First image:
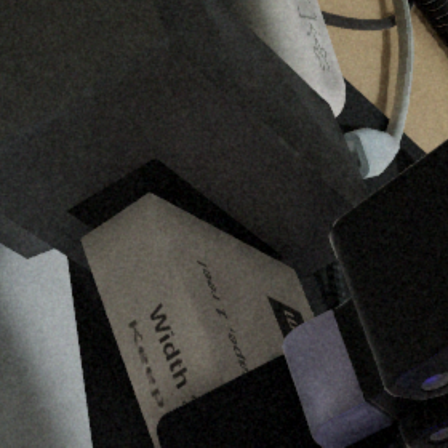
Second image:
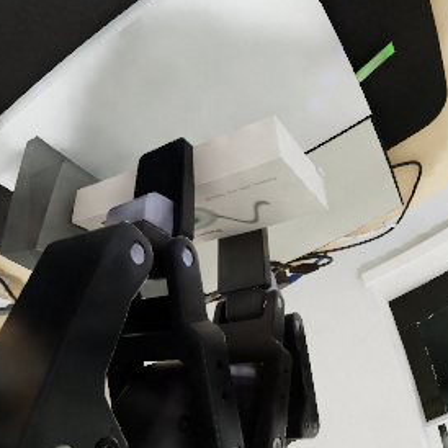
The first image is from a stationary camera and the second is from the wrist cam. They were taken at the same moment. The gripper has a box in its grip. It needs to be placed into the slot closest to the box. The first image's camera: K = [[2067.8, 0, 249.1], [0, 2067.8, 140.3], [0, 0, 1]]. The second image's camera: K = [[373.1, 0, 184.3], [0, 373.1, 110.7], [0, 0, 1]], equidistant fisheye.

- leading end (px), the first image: (191, 253)
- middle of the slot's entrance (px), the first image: (181, 235)
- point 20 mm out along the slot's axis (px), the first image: (216, 327)
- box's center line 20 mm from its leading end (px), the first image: (226, 345)
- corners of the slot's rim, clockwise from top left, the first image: (66, 211), (155, 157), (285, 257), (204, 304)
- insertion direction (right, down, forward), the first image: [-0.32, -0.78, 0.54]
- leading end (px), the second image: (113, 224)
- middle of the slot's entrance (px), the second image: (113, 228)
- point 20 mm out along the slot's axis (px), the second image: (145, 221)
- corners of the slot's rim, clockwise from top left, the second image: (78, 186), (150, 233), (146, 265), (68, 222)
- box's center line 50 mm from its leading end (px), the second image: (203, 200)
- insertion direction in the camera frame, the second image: [-0.81, 0.36, 0.46]
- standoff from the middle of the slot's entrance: 3 mm
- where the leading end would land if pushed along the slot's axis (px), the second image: (109, 225)
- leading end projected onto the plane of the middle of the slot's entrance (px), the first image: (187, 241)
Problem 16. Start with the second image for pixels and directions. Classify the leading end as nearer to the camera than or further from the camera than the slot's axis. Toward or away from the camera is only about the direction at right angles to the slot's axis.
nearer
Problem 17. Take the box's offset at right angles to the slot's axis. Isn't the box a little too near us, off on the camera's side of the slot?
Yes
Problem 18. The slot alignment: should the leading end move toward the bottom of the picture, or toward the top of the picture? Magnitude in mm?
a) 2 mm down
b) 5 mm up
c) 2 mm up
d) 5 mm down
a
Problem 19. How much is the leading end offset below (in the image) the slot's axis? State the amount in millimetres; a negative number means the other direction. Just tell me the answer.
-2
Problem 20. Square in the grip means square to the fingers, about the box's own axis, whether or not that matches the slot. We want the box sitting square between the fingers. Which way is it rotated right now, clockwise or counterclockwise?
Right now it's rotated counterclockwise, by 6°.
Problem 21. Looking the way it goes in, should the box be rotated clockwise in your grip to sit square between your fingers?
Yes
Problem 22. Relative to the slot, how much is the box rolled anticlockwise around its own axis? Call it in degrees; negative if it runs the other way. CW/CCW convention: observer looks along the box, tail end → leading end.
6
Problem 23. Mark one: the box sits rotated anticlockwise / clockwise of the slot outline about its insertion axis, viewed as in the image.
anticlockwise
